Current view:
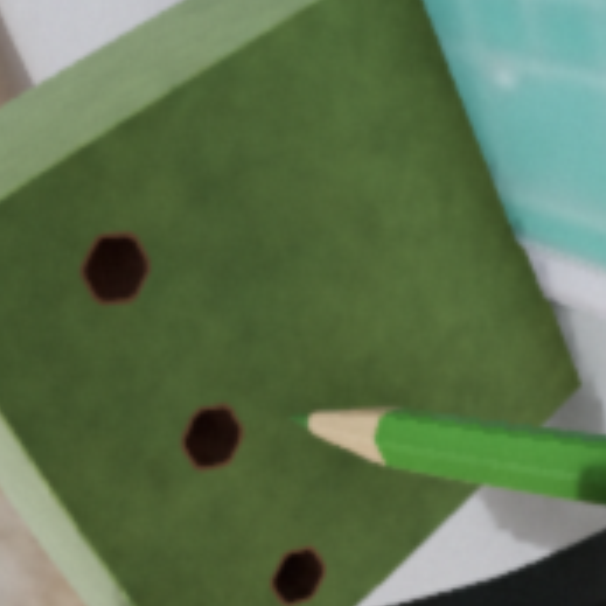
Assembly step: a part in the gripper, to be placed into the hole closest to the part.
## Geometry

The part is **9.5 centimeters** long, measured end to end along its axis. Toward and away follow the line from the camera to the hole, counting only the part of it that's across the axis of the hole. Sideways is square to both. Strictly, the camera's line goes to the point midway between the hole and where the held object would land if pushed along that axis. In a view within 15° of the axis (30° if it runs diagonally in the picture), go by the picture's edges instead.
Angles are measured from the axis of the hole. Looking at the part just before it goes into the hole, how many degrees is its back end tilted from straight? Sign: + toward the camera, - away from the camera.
-4°

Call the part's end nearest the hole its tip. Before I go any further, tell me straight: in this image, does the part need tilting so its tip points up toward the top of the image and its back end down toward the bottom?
Yes

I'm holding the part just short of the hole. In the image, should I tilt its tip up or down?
Up

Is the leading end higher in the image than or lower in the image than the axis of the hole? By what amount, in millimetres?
Higher, 7.3 mm

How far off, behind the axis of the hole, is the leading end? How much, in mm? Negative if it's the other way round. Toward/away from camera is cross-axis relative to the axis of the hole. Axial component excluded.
+4.9

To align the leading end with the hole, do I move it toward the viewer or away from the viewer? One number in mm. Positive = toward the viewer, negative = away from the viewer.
+4.9

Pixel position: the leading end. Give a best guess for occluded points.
[290, 417]

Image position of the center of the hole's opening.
[212, 437]

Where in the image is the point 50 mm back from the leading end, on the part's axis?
[593, 467]

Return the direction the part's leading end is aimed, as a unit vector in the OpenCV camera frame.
[-0.75, 0.06, 0.65]

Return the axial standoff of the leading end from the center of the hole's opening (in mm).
8.1 mm

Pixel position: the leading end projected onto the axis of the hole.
[242, 452]

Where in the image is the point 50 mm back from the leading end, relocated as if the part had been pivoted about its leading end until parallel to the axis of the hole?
[553, 522]

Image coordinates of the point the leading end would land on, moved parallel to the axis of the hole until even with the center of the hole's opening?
[259, 404]
